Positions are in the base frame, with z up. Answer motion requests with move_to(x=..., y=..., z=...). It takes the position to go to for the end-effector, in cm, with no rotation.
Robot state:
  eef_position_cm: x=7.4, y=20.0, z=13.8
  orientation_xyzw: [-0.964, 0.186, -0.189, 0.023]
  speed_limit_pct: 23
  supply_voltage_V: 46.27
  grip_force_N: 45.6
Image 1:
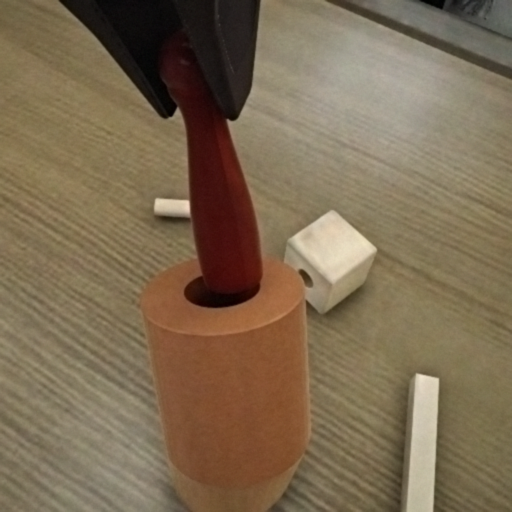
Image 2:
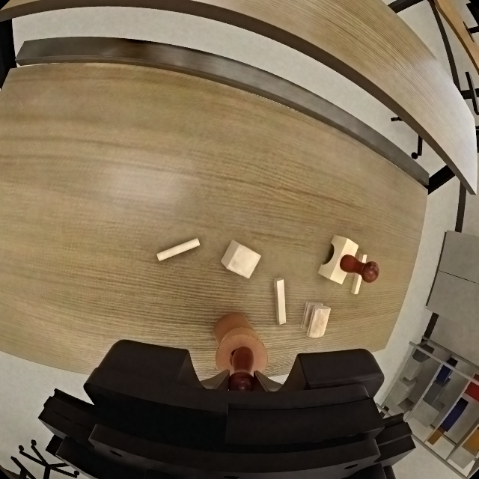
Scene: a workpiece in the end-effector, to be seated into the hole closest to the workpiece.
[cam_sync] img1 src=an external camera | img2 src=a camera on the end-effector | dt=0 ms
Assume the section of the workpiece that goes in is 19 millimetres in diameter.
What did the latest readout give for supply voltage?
46.27 V
